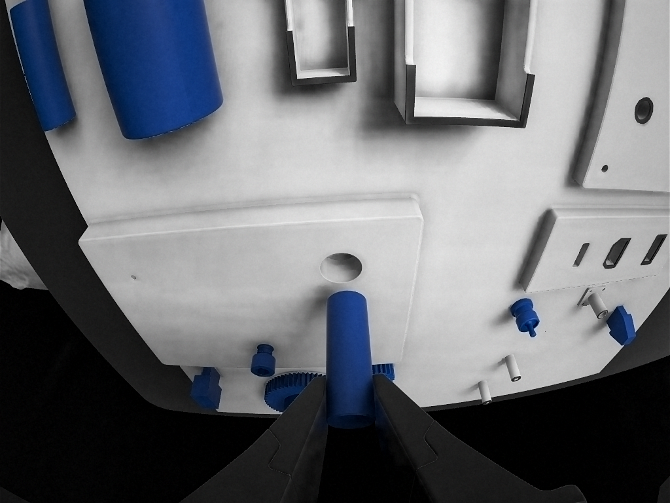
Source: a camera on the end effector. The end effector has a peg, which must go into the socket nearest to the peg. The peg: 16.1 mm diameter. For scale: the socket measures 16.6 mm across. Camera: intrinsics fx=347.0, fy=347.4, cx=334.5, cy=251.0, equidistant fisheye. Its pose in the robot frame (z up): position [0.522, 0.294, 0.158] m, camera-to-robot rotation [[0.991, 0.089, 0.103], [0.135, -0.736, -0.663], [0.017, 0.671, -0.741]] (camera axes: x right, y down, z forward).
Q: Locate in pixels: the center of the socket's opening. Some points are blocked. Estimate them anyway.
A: [341, 268]
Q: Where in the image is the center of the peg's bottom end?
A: [346, 302]
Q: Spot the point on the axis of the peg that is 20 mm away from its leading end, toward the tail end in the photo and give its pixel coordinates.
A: [348, 345]
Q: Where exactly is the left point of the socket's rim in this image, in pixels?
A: [320, 269]
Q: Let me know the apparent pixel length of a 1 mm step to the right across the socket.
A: 2.5
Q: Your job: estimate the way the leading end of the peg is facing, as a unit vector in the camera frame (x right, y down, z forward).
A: [-0.01, -0.69, 0.72]
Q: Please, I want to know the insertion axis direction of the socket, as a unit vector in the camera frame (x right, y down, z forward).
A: [-0.02, -0.67, 0.74]
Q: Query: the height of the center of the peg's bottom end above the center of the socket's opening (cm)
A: 1.1
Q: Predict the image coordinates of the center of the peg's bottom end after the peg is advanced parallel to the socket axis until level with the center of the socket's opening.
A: [345, 283]
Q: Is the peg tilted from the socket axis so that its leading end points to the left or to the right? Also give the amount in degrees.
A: 0.4° right
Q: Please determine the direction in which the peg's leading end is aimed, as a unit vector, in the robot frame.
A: [0.00, 0.03, -1.00]
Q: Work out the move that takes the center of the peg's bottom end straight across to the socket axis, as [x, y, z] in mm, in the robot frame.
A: [-3.2, 8.3, 0.0]
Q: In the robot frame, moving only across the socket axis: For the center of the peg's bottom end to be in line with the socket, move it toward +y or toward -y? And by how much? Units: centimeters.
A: 0.8 cm +y
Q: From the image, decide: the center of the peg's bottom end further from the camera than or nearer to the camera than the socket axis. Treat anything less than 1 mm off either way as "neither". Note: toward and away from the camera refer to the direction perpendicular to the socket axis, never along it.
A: Further
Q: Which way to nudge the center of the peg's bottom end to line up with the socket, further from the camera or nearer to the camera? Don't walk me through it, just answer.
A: Nearer
